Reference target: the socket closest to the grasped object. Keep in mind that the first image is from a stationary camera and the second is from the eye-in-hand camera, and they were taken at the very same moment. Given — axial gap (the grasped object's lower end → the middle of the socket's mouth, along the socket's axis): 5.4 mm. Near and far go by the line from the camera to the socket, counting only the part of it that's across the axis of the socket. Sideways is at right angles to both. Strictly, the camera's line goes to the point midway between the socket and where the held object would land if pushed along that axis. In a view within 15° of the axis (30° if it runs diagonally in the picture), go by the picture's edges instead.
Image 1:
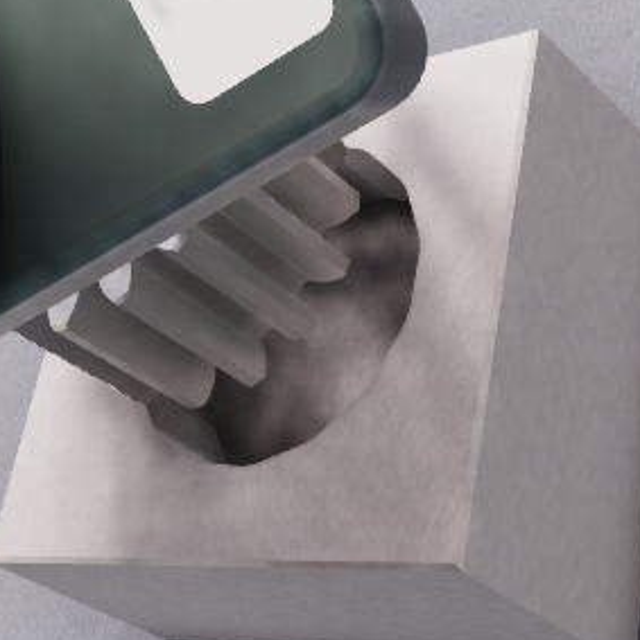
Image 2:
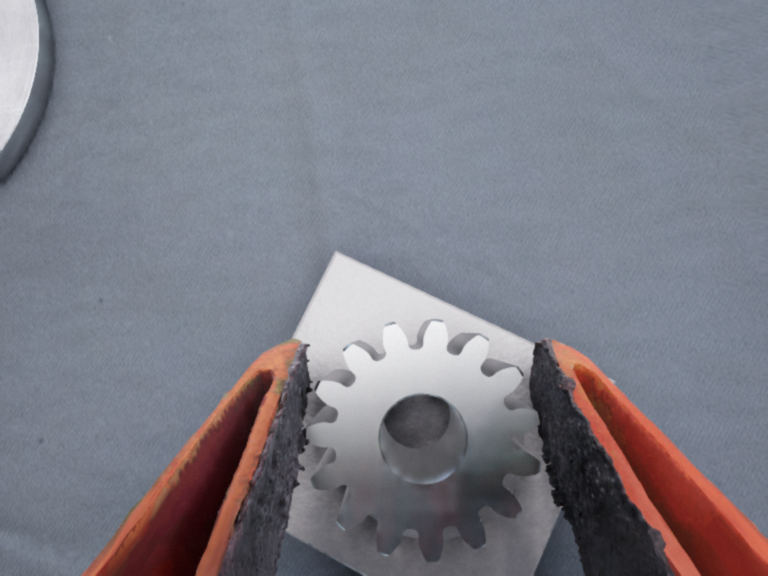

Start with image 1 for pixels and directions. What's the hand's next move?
Tilt the grasped object's tail end 5.0 degrees farther from the camera, pivoting on its leading end. Shift the grasped object 1 mm down in the image and 7 mm closer to the camera. Then push it straight in.
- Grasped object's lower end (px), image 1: (215, 251)
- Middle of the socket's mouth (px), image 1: (269, 298)
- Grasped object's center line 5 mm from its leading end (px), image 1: (191, 234)
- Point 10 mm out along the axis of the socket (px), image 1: (217, 263)
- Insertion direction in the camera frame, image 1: [0.68, 0.46, 0.58]
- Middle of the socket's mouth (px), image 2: (429, 441)
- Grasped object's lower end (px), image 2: (416, 414)
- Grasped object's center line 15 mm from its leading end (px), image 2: (419, 427)
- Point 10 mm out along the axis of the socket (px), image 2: (430, 448)
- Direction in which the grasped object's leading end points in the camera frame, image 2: [0.02, 0.08, 1.00]
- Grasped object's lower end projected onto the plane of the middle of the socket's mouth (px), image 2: (416, 411)
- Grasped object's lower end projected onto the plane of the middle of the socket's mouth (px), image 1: (242, 269)
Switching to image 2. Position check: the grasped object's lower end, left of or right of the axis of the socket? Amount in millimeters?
3 mm left
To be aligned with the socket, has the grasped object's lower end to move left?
No
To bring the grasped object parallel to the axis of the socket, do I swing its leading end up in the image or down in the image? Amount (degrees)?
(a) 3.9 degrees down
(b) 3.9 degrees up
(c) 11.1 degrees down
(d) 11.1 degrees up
a
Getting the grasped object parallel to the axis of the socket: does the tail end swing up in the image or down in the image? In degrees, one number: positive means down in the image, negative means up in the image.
-3.9
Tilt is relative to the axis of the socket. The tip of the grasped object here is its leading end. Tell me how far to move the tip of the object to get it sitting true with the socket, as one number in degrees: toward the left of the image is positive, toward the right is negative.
-3.2°
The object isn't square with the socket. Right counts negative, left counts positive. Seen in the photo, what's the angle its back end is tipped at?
-3.2°
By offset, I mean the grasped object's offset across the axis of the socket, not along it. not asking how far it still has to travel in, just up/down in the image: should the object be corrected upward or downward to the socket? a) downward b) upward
a
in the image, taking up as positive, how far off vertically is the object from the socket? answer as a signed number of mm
+7 mm
